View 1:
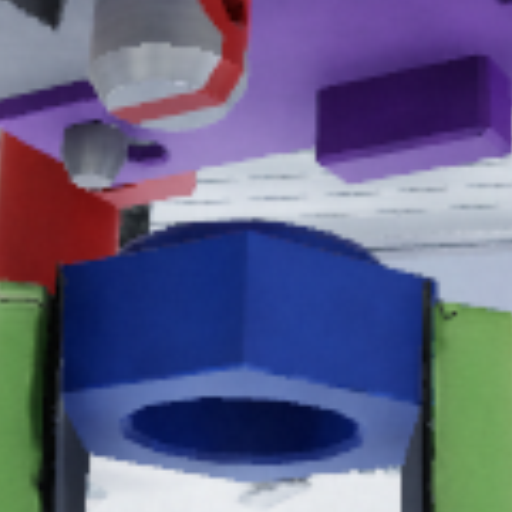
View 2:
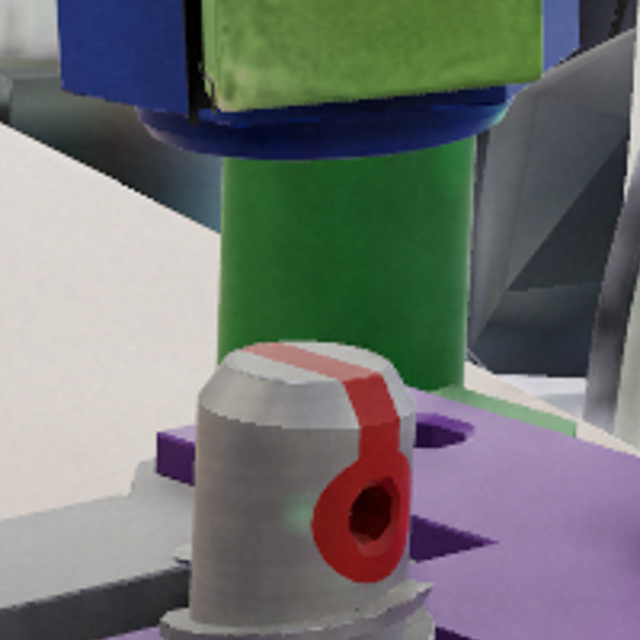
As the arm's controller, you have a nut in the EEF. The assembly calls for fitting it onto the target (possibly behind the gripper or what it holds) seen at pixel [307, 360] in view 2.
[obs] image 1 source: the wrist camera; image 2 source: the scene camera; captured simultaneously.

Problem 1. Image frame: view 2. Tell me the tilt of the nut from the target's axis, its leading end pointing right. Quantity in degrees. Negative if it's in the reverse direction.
5
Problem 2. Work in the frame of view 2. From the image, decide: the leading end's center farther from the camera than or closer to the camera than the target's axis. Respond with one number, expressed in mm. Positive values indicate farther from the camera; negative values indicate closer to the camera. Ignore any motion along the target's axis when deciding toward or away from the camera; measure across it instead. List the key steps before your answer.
View 2: leading end at [326, 122], target at [307, 360]
View 1: leading end at [248, 273], target at [165, 107]
Let g be the gap along the axis, d the offset away from view 2's camera, and s the offset to the right in view 2
s ≈ 0.7 mm
In view 2 it looks 17.8 mm out along the axis: 0.97 g + 0.25 d = 17.8
In view 1 it looks 9.0 mm across the axis (right is positive): 0.99 d - 0.12 s = 9.0
Solving: g = 16.0 mm, d = 9.2 mm
Answer: 9.2
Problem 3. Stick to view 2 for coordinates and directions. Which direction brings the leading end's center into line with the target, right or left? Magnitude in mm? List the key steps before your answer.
Leading end at [326, 122], target at [307, 360]
Gap along the axis ≈ 16.0 mm
Pushed straight on, it lands at [318, 330]
Its miss has a component of 9.4 px right
Scale that way ≈ 13.55 px/mm
Offset = 9.4 / 13.55 = 0.7 mm
Answer: 0.7 mm left
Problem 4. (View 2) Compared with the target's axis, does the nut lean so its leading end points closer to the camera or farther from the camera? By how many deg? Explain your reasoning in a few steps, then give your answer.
If it were straight, the nut would be seen about 79° from end-on
It's seen about 78° from end-on
Its tail end leans 79 - 78 = 1° closer to the camera, so its leading end points farther from the camera
Answer: 1° farther
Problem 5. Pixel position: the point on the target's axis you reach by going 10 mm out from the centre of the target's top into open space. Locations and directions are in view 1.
[158, 202]
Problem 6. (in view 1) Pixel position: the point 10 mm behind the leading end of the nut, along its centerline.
[245, 372]
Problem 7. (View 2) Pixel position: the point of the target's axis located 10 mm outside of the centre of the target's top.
[313, 227]
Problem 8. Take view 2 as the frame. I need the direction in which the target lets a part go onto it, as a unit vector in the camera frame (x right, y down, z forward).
[-0.06, 0.97, 0.23]
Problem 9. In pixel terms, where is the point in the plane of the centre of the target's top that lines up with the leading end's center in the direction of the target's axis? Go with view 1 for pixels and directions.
[255, 121]
